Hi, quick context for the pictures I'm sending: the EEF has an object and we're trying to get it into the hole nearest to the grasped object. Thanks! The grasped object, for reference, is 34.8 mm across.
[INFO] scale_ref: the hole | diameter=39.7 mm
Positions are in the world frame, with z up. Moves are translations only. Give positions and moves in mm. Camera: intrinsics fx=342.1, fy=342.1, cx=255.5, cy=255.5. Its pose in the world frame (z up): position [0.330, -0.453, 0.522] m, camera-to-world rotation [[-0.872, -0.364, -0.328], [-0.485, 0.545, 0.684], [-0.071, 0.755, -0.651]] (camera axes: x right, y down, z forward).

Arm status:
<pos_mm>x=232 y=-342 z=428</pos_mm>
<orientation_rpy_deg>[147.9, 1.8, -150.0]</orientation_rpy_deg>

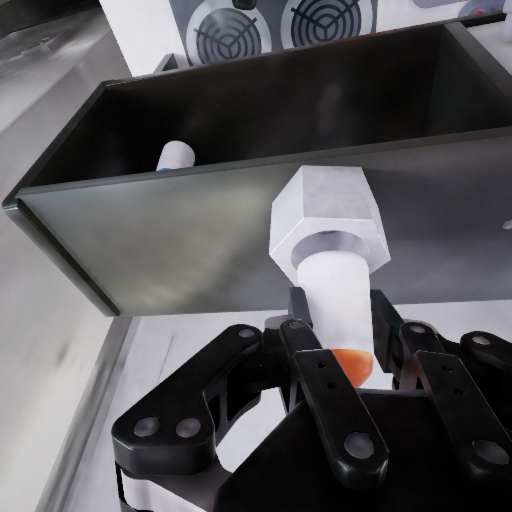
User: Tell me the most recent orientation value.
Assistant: [147.9, 1.8, -150.0]
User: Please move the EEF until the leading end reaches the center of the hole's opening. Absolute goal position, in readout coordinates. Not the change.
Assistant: x=233 y=-342 z=424
